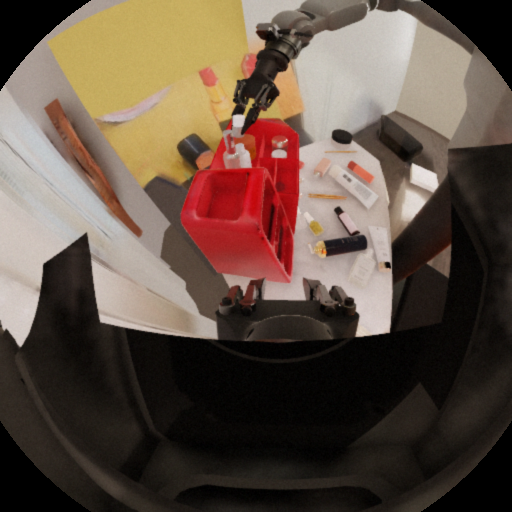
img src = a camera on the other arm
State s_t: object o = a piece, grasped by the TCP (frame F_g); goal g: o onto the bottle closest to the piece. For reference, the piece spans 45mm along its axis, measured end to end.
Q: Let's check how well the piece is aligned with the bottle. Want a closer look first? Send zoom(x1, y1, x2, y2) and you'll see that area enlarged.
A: zoom(200, 80, 300, 180)
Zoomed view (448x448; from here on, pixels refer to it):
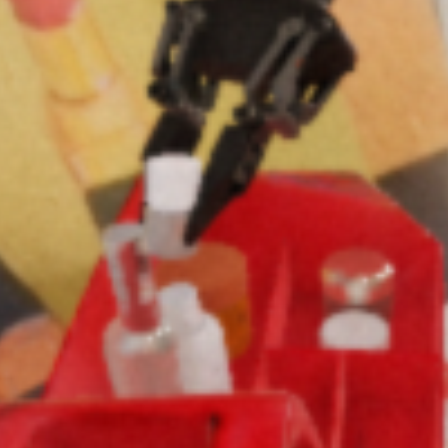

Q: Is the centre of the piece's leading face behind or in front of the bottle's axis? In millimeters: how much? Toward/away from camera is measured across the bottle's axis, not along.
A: Unclear from this view: probably between 10 mm in front and 7 mm behind. I'd look again from closer, or from another side.
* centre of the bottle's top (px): (176, 295)
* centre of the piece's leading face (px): (171, 250)
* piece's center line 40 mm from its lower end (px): (174, 170)
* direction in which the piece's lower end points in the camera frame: [-0.07, 0.60, 0.80]
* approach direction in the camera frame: [0.09, 0.42, 0.90]

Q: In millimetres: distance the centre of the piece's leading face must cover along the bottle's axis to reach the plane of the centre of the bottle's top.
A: Can't tell exactly from this far: about 16 to 63 mm. A closer look would help.
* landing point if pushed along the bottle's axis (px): (179, 292)
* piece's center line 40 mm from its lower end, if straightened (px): (157, 178)
